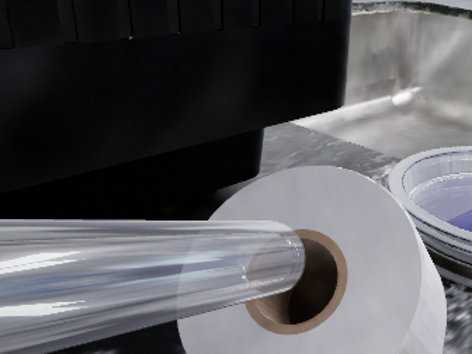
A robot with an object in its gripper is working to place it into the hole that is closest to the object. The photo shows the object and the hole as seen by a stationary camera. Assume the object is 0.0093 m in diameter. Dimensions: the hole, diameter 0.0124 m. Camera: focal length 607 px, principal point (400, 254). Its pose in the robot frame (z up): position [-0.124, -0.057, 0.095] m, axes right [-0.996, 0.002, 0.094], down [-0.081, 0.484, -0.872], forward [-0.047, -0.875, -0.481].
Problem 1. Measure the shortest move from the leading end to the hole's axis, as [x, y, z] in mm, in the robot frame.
[-0.3, 0.5, -0.3]
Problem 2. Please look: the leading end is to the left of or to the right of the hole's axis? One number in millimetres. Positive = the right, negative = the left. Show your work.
Leading end at (271, 257), hole at (294, 280)
Gap along the axis ≈ 7.2 mm
Pushed straight in, it lands at (292, 276)
Its miss has a component of 2.0 px to the left
Scale that way ≈ 6.89 px/mm
Offset = 2.0 / 6.89 = 0.3 mm
Answer: -0.3
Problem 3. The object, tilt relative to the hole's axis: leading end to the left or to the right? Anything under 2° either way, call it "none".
Right
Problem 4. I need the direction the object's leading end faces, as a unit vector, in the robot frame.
[-0.29, -0.87, -0.40]
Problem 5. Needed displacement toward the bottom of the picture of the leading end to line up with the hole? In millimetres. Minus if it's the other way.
+0.6
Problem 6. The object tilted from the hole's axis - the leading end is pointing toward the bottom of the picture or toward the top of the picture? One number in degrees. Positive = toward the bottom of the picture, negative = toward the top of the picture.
-23
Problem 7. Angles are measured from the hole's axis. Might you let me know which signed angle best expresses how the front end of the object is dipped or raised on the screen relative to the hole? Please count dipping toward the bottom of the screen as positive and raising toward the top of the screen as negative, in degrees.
-23°
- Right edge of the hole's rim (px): (337, 277)
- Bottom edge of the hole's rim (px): (291, 324)
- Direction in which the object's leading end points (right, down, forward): [0.25, -0.05, 0.97]
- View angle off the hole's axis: 29°
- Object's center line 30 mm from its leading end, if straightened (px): (120, 129)
